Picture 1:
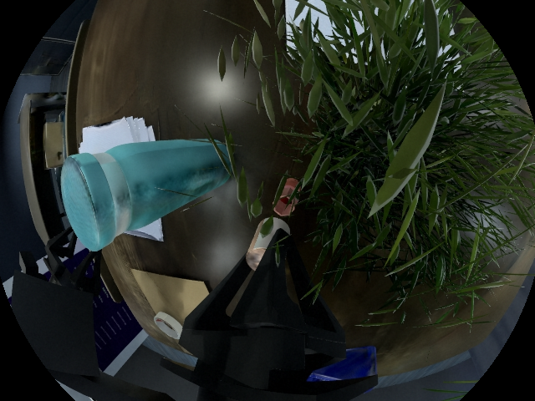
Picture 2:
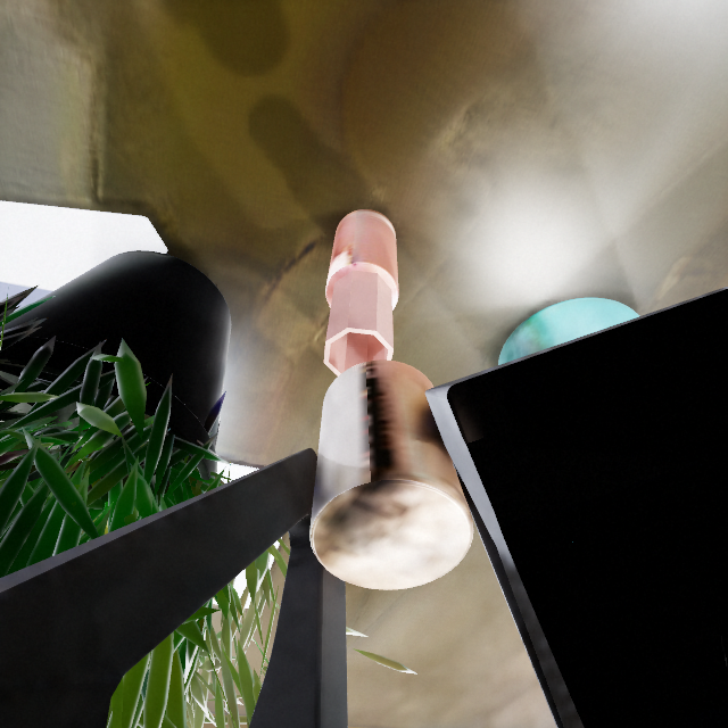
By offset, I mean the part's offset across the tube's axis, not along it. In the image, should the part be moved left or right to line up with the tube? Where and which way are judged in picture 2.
Left
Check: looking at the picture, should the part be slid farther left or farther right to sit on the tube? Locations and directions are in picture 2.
Farther left
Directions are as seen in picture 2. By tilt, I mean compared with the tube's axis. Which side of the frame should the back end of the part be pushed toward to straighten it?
Left
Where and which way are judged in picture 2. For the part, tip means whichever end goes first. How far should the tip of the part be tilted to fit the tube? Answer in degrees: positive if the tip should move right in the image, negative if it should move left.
+2°
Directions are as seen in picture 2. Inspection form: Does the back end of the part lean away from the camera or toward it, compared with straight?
The back end leans 11° toward the camera.
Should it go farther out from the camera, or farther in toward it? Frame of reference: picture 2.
Farther out from the camera, 9.8 mm.
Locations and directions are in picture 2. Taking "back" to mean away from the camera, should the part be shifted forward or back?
back
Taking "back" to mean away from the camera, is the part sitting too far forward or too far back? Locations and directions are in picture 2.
too far forward
